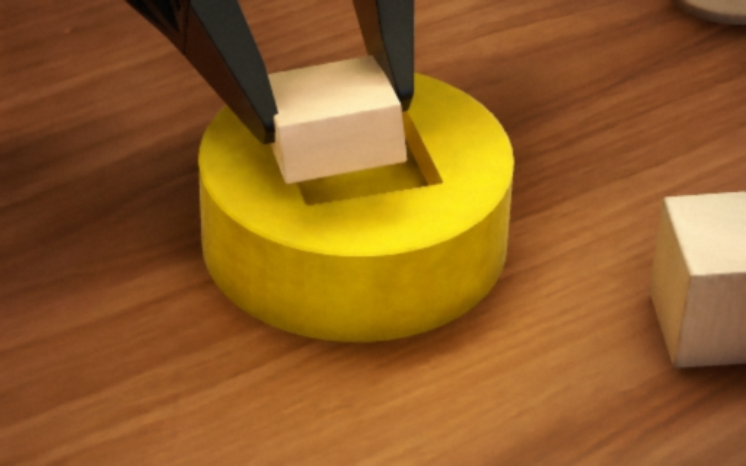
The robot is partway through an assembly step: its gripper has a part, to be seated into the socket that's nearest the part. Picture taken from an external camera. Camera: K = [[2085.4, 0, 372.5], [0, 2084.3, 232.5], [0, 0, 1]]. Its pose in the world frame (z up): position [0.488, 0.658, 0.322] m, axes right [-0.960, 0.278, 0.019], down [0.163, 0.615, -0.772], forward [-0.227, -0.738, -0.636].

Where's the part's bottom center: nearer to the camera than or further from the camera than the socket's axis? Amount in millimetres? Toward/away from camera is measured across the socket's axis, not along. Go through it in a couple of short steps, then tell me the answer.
Bottom at (335, 147), socket at (356, 153)
Gap along the axis ≈ 8.9 mm
Pushed straight in, it lands at (334, 176)
Its miss has a component of 23.7 px nearer to the camera
Scale that way ≈ 2.53 px/mm
Offset = 23.7 / 2.53 = 9.4 mm
Answer: Nearer, 9.4 mm
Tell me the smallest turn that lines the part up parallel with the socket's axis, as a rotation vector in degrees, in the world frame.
[-11, -4, 0]
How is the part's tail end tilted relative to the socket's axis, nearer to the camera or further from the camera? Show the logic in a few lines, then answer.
If it were straight, the part would be seen about 53° from end-on
It's seen about 62° from end-on
Its tail end leans 62 - 53 = 9° further from the camera, so its bottom points nearer to the camera
Answer: Further
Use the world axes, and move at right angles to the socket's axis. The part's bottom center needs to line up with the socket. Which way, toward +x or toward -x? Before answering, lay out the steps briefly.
Move to the right ≈ 5.1 mm, along [-0.96, 0.28, 0.00]
Move further from the camera ≈ 9.3 mm, along [-0.28, -0.96, 0.00]
x: 5.1 × -0.96 + 9.3 × -0.28 = -7.5 mm
Answer: -x
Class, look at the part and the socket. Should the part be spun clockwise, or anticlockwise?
anticlockwise
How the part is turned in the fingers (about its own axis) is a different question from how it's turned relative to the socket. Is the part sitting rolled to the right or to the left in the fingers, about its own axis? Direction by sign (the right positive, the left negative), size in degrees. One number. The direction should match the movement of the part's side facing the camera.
-6
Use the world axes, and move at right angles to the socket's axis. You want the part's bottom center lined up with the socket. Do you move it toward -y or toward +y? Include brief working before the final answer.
Move to the right ≈ 5.1 mm, along [-0.96, 0.28, 0.00]
Move further from the camera ≈ 9.3 mm, along [-0.28, -0.96, 0.00]
y: 5.1 × 0.28 + 9.3 × -0.96 = -7.5 mm
Answer: -y
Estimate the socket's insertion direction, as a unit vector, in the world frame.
[0.00, 0.00, -1.00]
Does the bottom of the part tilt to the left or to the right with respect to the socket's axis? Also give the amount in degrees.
Right, 7°
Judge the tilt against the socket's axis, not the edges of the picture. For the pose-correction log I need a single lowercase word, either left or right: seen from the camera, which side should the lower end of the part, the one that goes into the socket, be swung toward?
left
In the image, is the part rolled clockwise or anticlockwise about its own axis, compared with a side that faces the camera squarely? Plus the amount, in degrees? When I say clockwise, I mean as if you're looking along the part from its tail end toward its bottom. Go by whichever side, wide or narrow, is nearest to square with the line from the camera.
Anticlockwise, 8°
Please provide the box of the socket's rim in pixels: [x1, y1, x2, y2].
[271, 103, 444, 206]
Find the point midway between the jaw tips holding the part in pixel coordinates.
(344, 120)
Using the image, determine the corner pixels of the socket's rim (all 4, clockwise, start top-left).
(271, 124), (403, 103), (444, 183), (305, 206)
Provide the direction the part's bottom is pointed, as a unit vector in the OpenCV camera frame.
[0.10, 0.86, 0.50]
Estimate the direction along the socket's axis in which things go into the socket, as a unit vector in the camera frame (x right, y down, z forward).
[-0.02, 0.77, 0.64]
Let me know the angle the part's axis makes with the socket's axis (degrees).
11°
